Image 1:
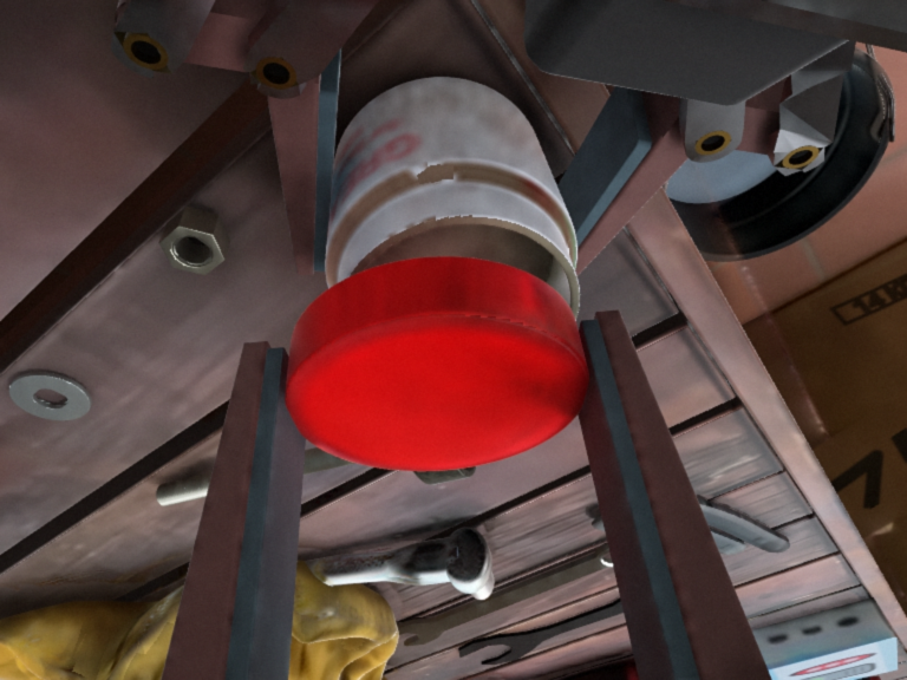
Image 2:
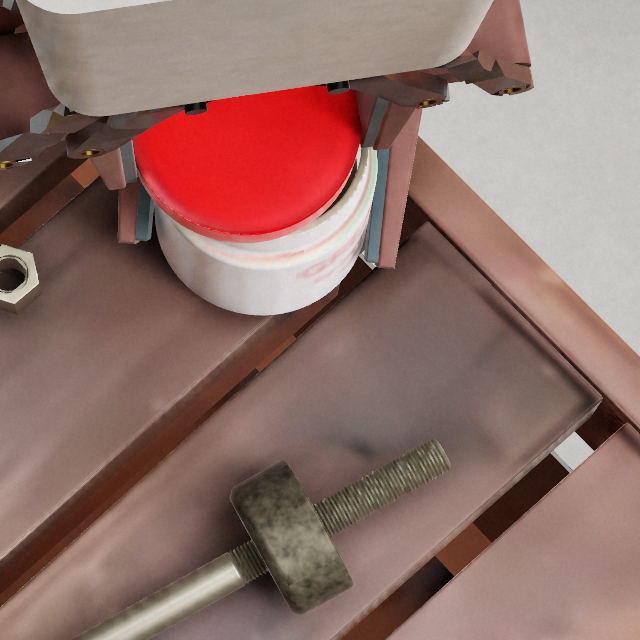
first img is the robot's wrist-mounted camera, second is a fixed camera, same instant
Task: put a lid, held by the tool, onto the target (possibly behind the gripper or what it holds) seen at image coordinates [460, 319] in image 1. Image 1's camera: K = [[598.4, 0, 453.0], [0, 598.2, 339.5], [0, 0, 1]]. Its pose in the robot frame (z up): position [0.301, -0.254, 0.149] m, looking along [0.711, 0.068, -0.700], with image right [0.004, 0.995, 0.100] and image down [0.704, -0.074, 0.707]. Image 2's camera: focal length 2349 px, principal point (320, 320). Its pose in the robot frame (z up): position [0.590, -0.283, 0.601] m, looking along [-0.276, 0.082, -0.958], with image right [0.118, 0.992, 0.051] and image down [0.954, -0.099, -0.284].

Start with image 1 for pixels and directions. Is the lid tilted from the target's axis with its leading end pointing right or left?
Right
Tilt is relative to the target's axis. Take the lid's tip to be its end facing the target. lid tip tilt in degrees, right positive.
2
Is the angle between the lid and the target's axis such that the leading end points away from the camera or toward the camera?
Toward
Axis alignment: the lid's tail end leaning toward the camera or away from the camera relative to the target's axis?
Away
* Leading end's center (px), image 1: (435, 354)
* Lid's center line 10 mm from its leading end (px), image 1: (439, 397)
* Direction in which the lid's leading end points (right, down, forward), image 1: [-0.08, -0.80, 0.59]
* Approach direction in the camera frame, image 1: [-0.10, -0.71, 0.70]
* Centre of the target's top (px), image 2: (266, 140)
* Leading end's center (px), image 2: (243, 130)
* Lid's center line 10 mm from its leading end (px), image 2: (244, 121)
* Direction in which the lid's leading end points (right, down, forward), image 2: [-0.05, 0.14, 0.99]
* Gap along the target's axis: 9 mm
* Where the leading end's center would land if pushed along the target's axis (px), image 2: (243, 143)
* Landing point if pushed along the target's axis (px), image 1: (432, 322)
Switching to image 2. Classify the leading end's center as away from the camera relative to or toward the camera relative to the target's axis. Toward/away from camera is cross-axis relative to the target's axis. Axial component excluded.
Toward
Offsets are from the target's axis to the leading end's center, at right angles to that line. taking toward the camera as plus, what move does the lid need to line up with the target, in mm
-1 mm
